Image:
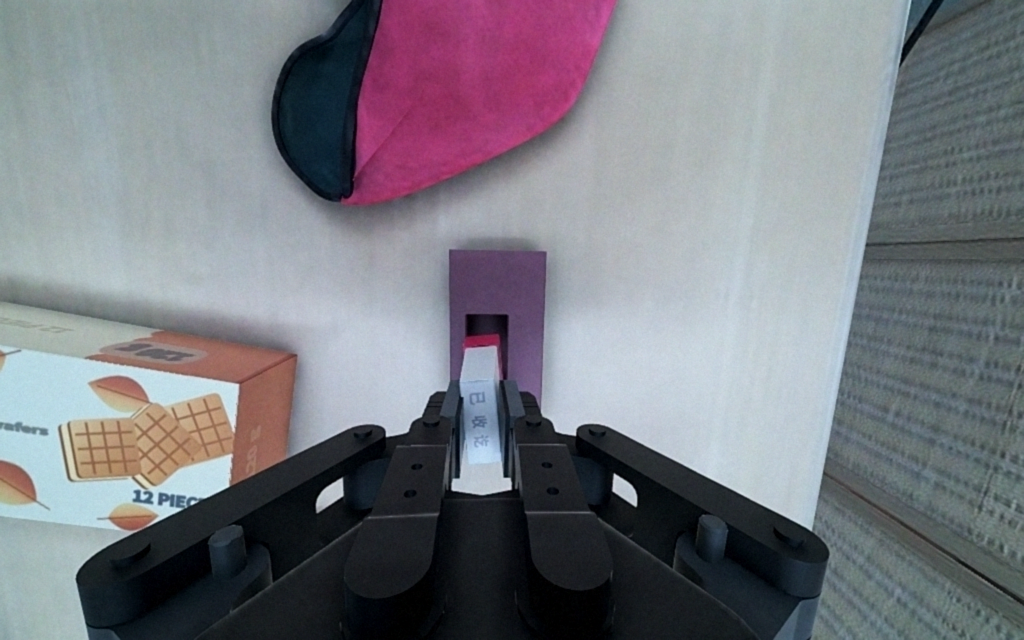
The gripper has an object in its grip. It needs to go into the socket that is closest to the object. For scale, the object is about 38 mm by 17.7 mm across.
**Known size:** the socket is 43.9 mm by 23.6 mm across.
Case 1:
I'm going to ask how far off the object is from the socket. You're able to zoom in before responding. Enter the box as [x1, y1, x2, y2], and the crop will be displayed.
[390, 280, 560, 450]
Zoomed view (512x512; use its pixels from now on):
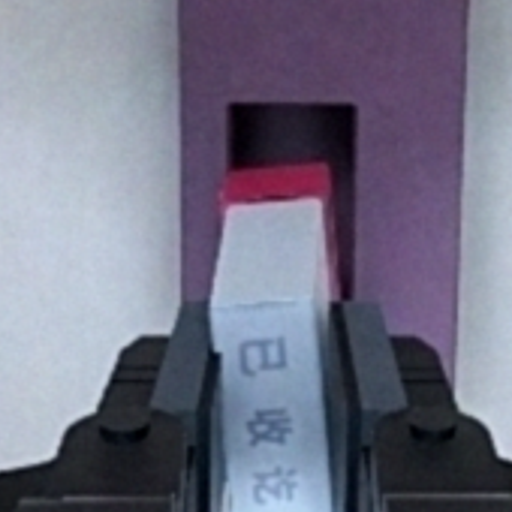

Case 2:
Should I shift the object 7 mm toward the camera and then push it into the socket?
No. Twist the object 6° clockwise, as seen from its rear end. Then make that move, and push it straight in.

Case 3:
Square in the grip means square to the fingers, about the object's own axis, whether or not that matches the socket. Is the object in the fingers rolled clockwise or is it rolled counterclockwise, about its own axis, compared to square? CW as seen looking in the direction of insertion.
counterclockwise
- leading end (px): (287, 270)
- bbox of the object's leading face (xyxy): [227, 162, 346, 376]
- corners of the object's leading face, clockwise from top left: (227, 171), (328, 162), (346, 367), (248, 376)
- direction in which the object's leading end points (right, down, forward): [-0.04, -0.17, 0.99]

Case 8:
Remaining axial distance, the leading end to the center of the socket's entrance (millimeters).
Hard to tell from nearly end-on: about 0 to 18 mm. A side view would help.
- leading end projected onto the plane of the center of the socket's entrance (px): (288, 258)
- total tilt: 1°
